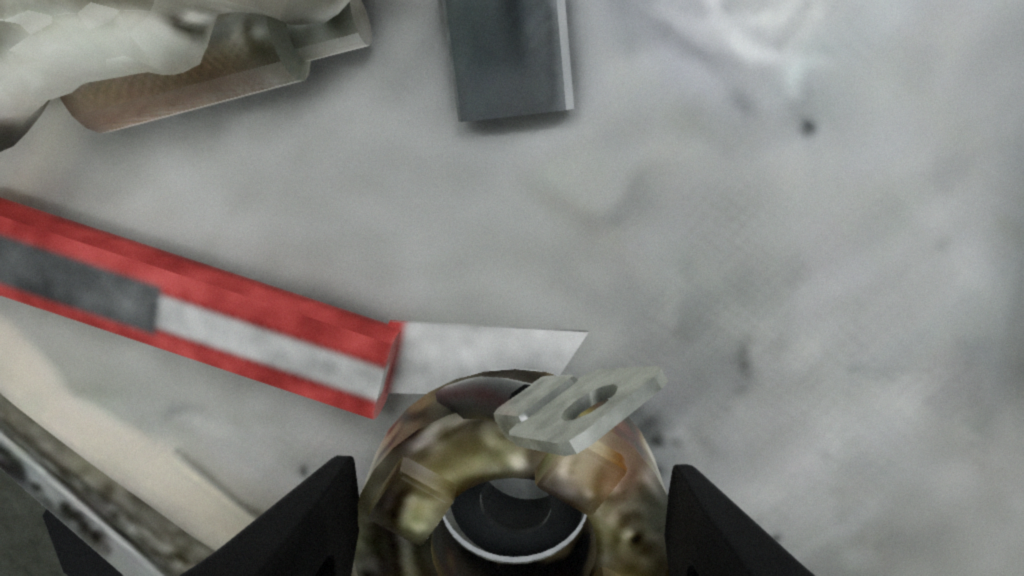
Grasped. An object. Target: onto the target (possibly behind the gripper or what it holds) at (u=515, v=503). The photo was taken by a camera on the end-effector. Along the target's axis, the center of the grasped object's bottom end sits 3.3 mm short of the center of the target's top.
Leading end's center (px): (514, 495)
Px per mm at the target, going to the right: 5.2
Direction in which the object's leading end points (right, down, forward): [0.01, -0.31, 0.95]
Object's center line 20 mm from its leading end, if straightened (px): (497, 568)
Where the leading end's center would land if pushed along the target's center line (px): (516, 485)

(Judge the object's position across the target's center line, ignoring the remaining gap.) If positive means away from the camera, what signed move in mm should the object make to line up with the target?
+4.1 mm

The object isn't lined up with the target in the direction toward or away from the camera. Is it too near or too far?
Too near

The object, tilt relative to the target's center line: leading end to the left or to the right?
Left

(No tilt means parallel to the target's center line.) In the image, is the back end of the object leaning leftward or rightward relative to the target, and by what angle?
Rightward, 7°
